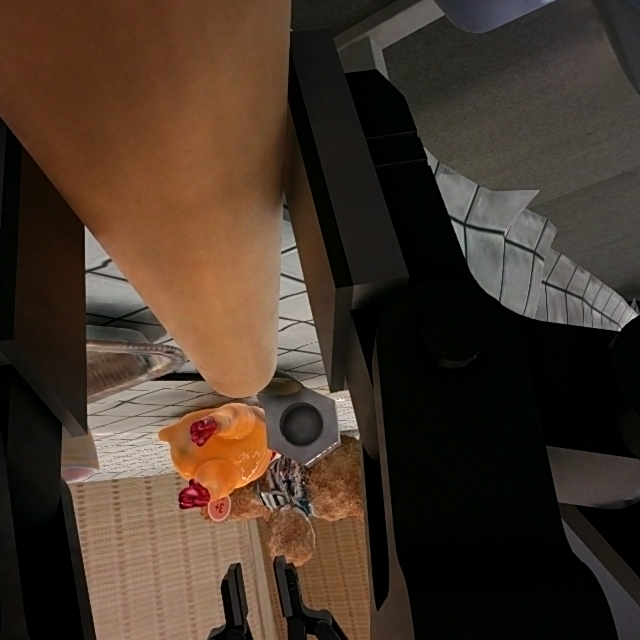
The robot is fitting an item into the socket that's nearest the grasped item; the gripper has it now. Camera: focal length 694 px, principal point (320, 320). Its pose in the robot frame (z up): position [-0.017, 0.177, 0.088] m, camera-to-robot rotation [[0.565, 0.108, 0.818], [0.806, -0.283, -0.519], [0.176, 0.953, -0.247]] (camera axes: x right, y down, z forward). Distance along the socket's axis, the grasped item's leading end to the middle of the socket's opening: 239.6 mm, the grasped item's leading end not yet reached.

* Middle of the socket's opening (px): (301, 424)
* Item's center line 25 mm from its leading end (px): (235, 348)
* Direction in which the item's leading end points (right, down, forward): [-0.07, 0.21, 0.98]
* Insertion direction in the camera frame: [0.07, 0.24, 0.97]
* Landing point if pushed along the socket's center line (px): (301, 423)
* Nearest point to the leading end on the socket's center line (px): (238, 360)
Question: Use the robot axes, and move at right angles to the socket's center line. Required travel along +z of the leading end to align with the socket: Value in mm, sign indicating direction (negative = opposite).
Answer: 0.2
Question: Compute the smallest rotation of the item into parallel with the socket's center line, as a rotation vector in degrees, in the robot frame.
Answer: [-2, -3, 7]
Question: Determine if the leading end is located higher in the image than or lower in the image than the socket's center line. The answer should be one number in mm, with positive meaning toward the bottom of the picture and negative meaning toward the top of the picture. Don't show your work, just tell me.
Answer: -0.2
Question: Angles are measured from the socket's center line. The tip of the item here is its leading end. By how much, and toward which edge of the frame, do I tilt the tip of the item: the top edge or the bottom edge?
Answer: 2° toward the bottom edge
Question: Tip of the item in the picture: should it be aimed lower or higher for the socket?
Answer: lower
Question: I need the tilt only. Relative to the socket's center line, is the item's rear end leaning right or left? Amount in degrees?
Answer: Right, 8°
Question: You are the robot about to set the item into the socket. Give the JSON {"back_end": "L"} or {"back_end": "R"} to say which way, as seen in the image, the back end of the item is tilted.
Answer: {"back_end": "R"}
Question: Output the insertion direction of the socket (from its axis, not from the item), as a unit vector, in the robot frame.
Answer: [0.86, -0.52, 0.00]
